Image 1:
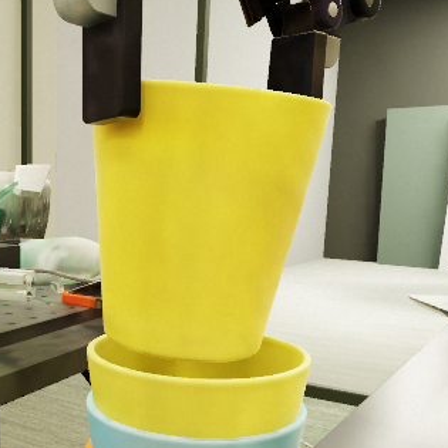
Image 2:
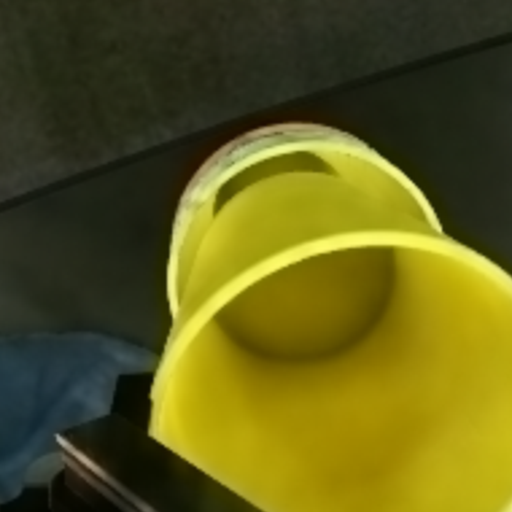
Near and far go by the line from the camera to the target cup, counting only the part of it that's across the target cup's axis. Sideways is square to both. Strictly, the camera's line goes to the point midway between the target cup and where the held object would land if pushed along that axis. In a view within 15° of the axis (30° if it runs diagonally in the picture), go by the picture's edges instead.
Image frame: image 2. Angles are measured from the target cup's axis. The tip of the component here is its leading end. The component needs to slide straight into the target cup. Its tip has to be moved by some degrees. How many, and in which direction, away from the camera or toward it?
4.6 degrees, away from the camera.

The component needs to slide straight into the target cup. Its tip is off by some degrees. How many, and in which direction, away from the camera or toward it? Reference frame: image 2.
4.6 degrees, toward the camera.

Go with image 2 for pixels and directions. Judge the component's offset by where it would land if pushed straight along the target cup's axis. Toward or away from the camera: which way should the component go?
Away from the camera

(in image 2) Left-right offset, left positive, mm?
1.8 mm
